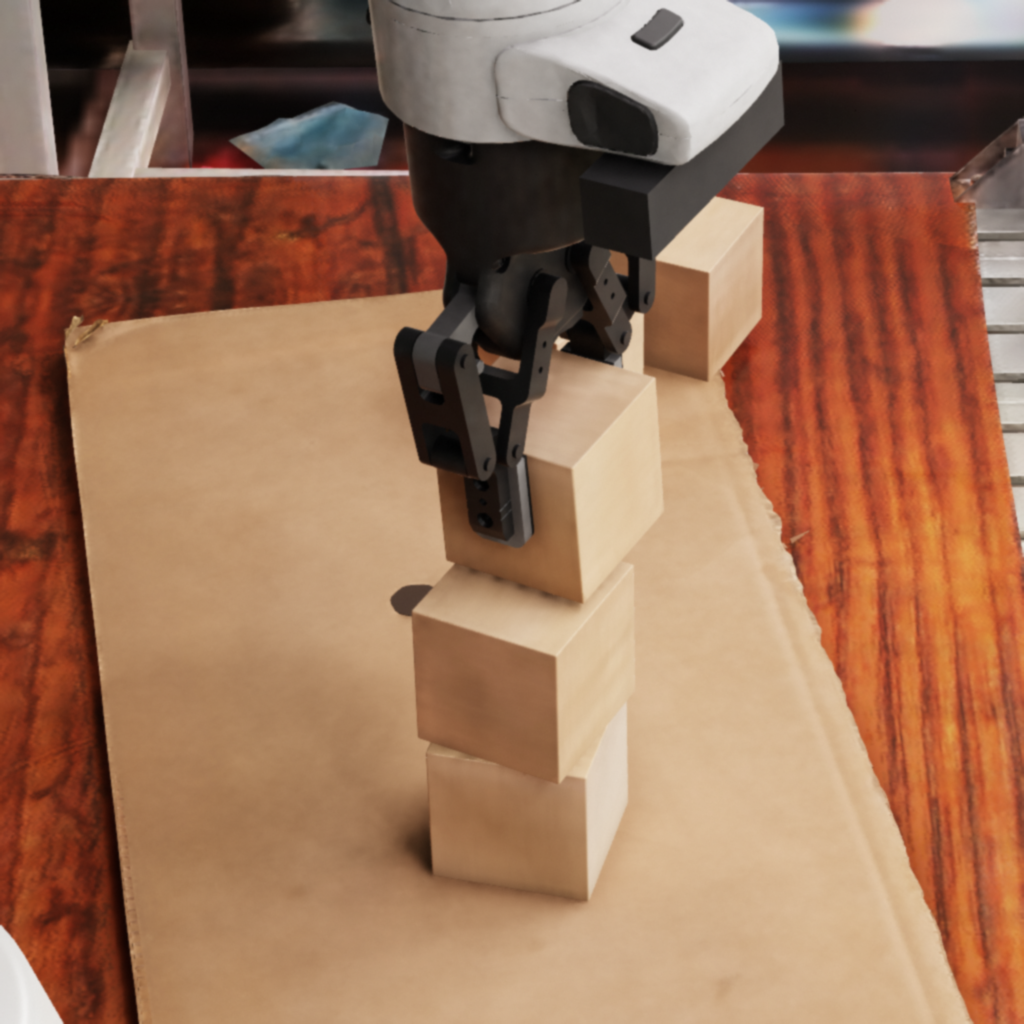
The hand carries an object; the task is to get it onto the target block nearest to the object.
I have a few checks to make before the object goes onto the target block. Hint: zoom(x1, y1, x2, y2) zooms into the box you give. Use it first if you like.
zoom(390, 330, 840, 780)
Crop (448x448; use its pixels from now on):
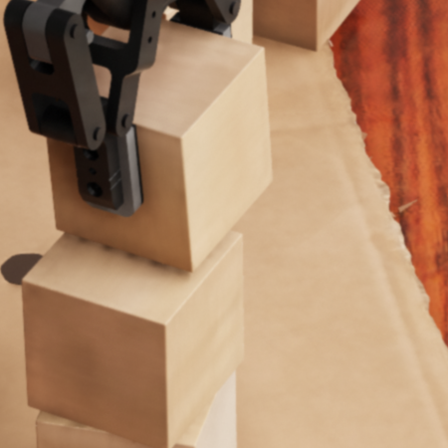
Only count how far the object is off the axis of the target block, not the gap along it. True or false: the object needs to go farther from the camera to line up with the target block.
False
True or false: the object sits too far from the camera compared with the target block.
True
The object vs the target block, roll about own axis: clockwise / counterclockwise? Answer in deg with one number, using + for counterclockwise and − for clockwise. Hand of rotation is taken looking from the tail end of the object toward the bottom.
-2
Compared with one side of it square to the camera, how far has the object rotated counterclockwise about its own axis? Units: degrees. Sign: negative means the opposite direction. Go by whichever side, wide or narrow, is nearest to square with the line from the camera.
-33
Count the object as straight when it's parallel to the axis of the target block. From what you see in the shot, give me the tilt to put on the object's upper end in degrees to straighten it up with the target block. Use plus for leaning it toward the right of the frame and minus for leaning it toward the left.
3°
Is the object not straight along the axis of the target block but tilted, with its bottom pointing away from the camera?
Yes
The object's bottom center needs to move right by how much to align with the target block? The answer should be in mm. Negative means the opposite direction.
-12.1
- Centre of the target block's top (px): (132, 256)
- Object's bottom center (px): (164, 205)
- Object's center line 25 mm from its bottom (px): (160, 151)
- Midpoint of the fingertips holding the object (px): (160, 150)
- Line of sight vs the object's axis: 52°
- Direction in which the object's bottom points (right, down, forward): [0.08, 0.79, 0.61]
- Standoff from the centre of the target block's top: 3.8 mm
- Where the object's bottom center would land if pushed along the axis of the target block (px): (165, 213)
